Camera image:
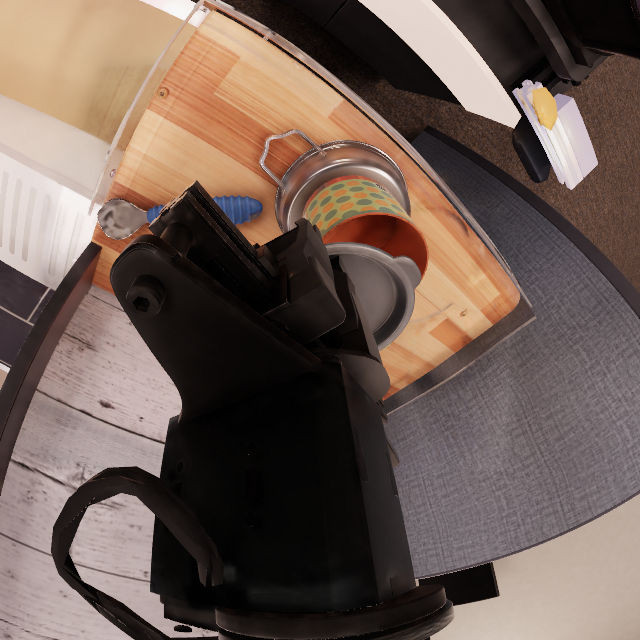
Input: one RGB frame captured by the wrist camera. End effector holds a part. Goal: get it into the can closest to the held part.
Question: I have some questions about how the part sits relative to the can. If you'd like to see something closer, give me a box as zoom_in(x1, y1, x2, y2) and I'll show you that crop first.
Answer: zoom_in(190, 80, 570, 460)
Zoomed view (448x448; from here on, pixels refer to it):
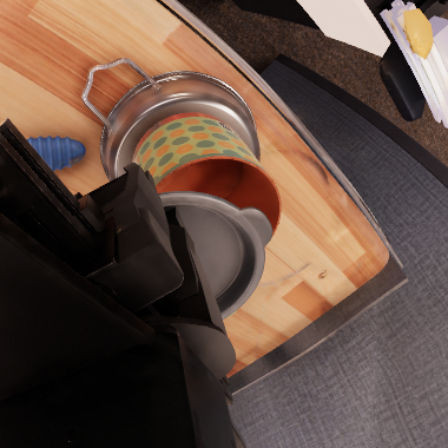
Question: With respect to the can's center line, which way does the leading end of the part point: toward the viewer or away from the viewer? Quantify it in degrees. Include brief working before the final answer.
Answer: Leading end at (171, 264)
10 mm back along its center line: (175, 283)
If it were straight, that would be at (175, 284)
The difference has a component of 0.4 px toward the viewer
At about 2.09 px/mm, that's 0.4 / 2.09 = 0.2 mm
Its back end leans asin(0.2 / 10) = 1° that way, so its leading end points away from the viewer
Answer: 1° away
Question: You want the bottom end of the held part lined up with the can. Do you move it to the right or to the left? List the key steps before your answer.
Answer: Leading end at (171, 264), can at (213, 221)
Gap along the axis ≈ 30.0 mm
Pushed straight in, it lands at (162, 217)
Its miss has a component of 47.8 px to the left
Scale that way ≈ 2.35 px/mm
Offset = 47.8 / 2.35 = 20.3 mm
Answer: Right
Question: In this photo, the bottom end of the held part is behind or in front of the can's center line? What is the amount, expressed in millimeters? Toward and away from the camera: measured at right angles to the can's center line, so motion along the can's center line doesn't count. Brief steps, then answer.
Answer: Leading end at (171, 264), can at (213, 221)
Gap along the axis ≈ 30.0 mm
Pushed straight in, it lands at (162, 217)
Its miss has a component of 18.7 px toward the viewer
Scale that way ≈ 1.89 px/mm
Offset = 18.7 / 1.89 = 9.9 mm
Answer: 9.9 mm in front
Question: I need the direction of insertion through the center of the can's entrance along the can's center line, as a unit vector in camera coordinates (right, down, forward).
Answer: [-0.09, -0.70, 0.71]
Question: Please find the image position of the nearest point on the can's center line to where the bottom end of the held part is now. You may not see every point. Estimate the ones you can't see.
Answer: (230, 268)
